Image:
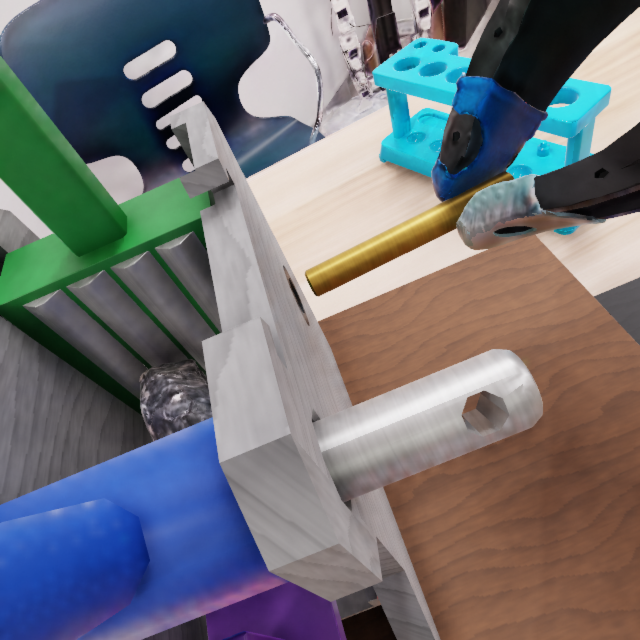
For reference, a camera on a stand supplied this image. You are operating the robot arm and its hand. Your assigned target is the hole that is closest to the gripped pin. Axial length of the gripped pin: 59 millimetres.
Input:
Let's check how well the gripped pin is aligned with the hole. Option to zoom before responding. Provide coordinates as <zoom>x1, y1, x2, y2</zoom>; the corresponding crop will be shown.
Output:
<zoom>260, 180, 410, 330</zoom>
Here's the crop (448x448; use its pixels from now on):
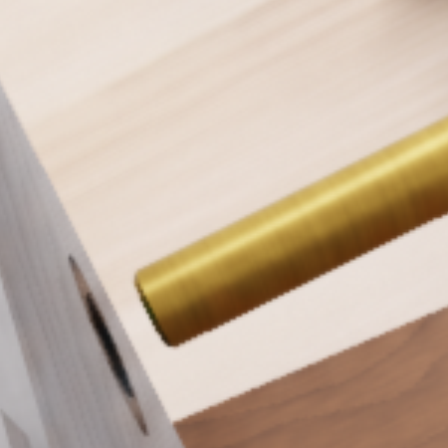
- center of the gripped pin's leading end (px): (149, 312)
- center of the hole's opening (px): (106, 346)
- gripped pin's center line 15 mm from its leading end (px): (297, 239)
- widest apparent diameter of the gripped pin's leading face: 87 px
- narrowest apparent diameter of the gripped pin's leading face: 7 px
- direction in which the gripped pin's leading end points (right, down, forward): [-0.89, 0.44, 0.09]
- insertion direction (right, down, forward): [-0.93, 0.37, 0.06]
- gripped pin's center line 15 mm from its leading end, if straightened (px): (301, 250)
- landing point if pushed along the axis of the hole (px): (102, 331)
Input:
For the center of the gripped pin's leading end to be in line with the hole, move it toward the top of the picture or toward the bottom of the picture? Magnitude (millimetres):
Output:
1.4 mm down
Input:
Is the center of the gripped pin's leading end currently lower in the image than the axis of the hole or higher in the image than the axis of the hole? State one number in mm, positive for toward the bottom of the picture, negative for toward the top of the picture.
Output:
-1.4
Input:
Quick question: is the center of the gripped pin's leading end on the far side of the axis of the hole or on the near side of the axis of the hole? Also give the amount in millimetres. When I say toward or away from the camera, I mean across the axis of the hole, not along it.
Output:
Hard to tell from this view: probably between 6.0 mm to the near side and 8.0 mm to the far side. A closer look or another angle would help.
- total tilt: 4.6°
